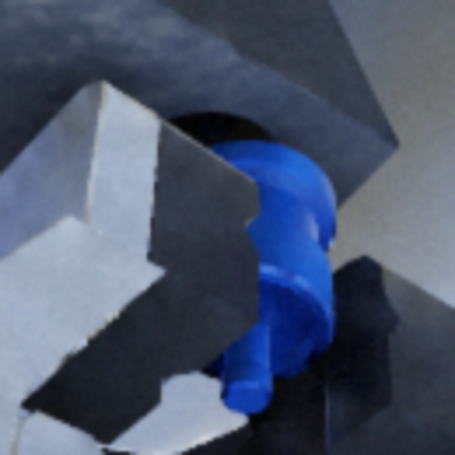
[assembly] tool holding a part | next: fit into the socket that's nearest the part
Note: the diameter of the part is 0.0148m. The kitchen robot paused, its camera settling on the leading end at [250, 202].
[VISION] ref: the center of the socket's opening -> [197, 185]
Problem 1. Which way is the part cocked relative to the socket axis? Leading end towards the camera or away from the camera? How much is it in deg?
Away, 3°
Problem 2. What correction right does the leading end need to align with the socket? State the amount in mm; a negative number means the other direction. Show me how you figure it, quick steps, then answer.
Leading end at [250, 202], socket at [197, 185]
Gap along the axis ≈ 3.3 mm
Pushed straight in, it lands at [241, 178]
Its miss has a component of 44.1 px right
Scale that way ≈ 11.43 px/mm
Offset = 44.1 / 11.43 = 3.9 mm
Answer: -3.9
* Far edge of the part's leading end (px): [268, 262]
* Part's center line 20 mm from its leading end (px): [245, 378]
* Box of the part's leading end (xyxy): [164, 136, 335, 263]
